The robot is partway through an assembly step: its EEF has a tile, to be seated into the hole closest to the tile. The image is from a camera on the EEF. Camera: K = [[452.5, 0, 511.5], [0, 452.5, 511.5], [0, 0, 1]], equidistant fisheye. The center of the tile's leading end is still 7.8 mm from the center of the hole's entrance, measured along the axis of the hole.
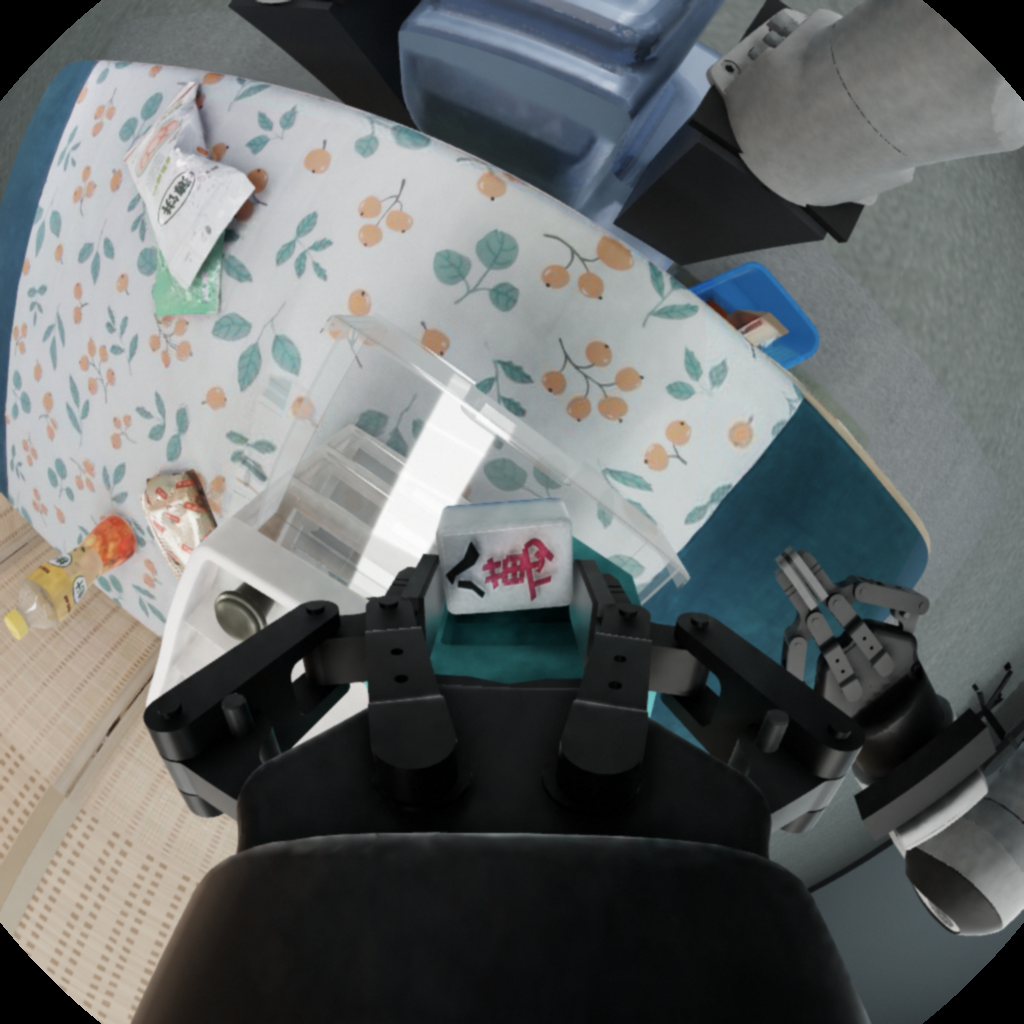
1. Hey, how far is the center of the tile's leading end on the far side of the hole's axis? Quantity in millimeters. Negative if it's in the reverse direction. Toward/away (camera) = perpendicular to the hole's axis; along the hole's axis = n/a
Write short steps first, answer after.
Leading end at (509, 596), hole at (511, 621)
Gap along the axis ≈ 7.8 mm
Pushed straight in, it lands at (510, 613)
Its miss has a component of 8.2 px away from the camera
Scale that way ≈ 1.69 px/mm
Offset = 8.2 / 1.69 = 4.9 mm
=> +4.9

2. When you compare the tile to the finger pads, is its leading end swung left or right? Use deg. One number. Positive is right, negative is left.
+6

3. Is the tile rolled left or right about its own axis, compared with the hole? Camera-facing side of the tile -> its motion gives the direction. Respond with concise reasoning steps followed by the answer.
Across its leading end, its midline runs from (451, 600) to (568, 591)
Matched to the hole, that would run from (452, 597) to (568, 594)
So it's rolled about 5° right
=> Right

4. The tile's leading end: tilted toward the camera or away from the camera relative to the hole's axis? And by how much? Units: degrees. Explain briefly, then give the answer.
Leading end at (509, 596)
30 mm back along its center line: (503, 520)
If it were straight, that would be at (504, 522)
The difference has a component of 2.7 px away from the camera
At about 1.36 px/mm, that's 2.7 / 1.36 = 2.0 mm
Its back end leans asin(2.0 / 30) = 4° that way, so its leading end points toward the camera
=> Toward, 4°
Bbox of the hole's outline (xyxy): [439, 598, 580, 644]
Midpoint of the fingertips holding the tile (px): (508, 588)
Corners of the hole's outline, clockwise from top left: (451, 599), (575, 598), (580, 644), (439, 644)
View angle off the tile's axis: 57°
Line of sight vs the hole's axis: 51°
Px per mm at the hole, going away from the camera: 1.7
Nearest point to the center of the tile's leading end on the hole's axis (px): (509, 604)
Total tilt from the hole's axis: 4°
